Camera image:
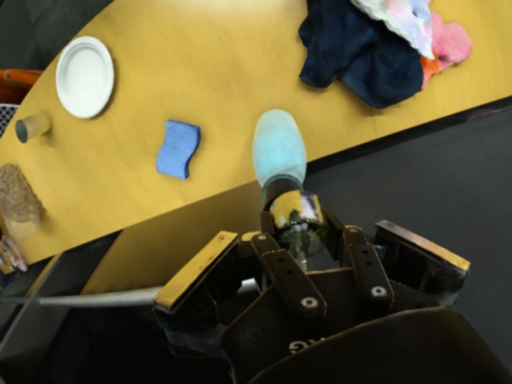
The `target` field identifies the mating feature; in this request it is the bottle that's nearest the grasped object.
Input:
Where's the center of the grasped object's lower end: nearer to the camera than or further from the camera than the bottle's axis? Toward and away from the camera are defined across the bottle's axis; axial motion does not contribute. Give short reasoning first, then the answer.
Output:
Leading end at [296, 211], bottle at [284, 213]
Gap along the axis ≈ 10.0 mm
Pushed straight on, it lands at [294, 203]
Its miss has a component of 8.4 px nearer to the camera
Scale that way ≈ 1.07 px/mm
Offset = 8.4 / 1.07 = 7.9 mm
=> Nearer

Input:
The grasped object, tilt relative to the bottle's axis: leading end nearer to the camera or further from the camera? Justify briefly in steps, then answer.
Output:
If it were straight, the grasped object would be seen about 35° from end-on
It's seen about 43° from end-on
Its rear end leans 43 - 35 = 8° further from the camera, so its leading end points nearer to the camera
=> Nearer
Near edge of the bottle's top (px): [281, 195]
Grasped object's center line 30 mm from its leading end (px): [302, 242]
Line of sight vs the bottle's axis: 36°
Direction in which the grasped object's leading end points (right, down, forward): [0.00, -0.60, 0.80]
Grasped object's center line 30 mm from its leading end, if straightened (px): [300, 238]
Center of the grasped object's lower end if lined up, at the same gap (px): [284, 221]
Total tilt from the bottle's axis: 7°
